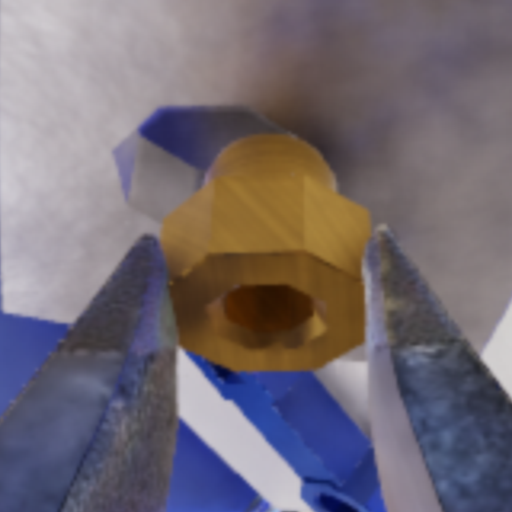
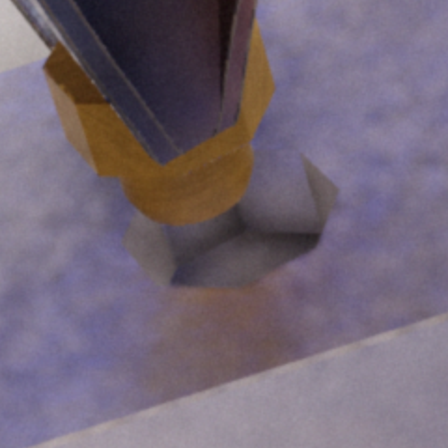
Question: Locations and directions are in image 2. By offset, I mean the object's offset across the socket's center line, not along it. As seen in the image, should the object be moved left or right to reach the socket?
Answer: Right
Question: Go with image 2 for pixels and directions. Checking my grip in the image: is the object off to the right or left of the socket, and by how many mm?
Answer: Left, 3.0 mm
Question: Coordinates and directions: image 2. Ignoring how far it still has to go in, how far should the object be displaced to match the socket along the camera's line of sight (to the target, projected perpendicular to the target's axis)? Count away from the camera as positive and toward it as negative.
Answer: -6.5 mm
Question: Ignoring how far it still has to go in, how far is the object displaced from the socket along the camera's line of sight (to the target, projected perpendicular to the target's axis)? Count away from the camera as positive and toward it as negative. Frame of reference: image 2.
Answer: +6.5 mm
